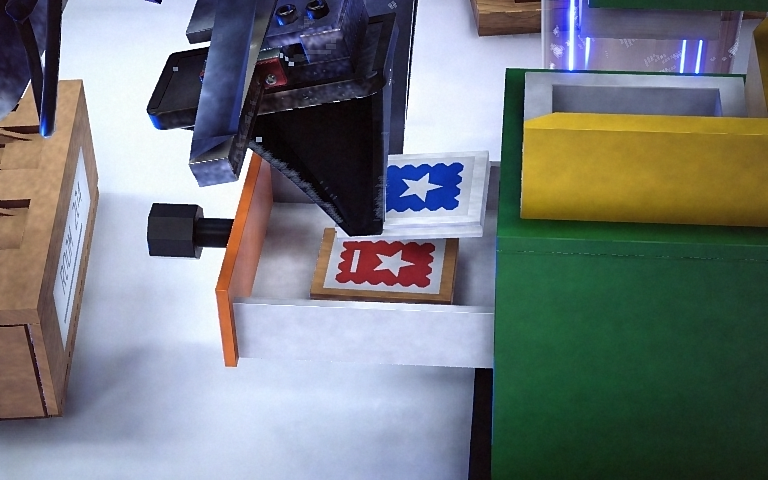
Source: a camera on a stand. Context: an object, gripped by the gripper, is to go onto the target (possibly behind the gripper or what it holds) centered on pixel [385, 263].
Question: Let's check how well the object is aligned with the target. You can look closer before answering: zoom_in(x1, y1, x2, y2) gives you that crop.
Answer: zoom_in(240, 60, 560, 380)
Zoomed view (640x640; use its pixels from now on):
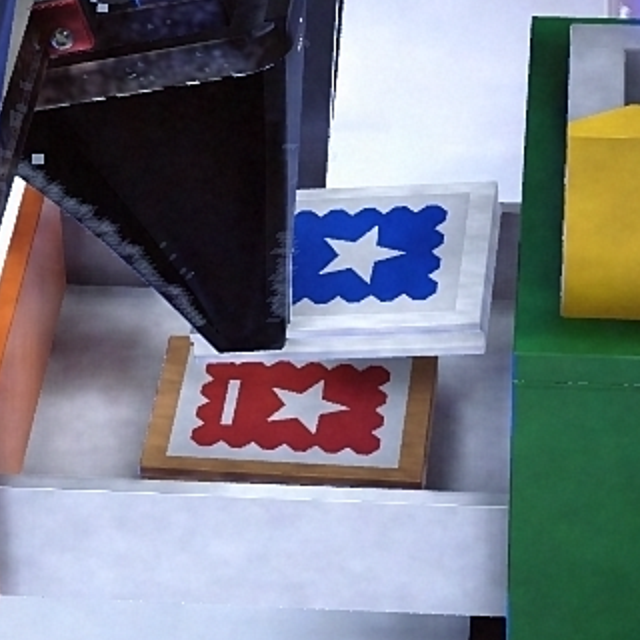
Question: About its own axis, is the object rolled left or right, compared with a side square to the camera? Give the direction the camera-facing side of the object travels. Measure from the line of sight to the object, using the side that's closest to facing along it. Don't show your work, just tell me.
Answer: left
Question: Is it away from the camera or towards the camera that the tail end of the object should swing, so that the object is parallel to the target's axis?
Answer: away
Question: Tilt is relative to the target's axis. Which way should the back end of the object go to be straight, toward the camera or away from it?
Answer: Away from the camera, by 3°.
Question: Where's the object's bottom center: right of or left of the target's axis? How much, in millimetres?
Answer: right, 9.3 mm
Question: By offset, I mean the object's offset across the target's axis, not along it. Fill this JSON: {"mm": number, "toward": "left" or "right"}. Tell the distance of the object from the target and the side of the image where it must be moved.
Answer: {"mm": 9.3, "toward": "left"}
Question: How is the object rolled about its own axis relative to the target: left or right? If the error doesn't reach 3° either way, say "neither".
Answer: neither
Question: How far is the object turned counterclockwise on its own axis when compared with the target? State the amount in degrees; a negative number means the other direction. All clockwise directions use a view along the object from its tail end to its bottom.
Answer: 0
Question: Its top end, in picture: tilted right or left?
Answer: left
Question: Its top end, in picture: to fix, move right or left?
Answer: right
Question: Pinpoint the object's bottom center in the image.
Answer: (351, 286)
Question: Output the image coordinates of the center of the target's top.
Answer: (291, 406)
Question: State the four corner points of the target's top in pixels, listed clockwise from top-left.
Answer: (170, 333), (440, 349), (420, 484), (136, 466)
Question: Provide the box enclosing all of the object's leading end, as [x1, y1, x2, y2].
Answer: [196, 211, 501, 364]
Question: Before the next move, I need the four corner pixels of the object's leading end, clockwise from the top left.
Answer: (226, 223), (501, 211), (485, 354), (196, 364)
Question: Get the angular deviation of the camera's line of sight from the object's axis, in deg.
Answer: 50°
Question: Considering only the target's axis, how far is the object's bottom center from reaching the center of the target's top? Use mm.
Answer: 22.1 mm
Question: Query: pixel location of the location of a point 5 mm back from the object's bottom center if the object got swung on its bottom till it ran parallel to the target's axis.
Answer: (351, 258)
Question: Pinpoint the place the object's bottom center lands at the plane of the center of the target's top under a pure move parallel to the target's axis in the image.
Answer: (353, 405)
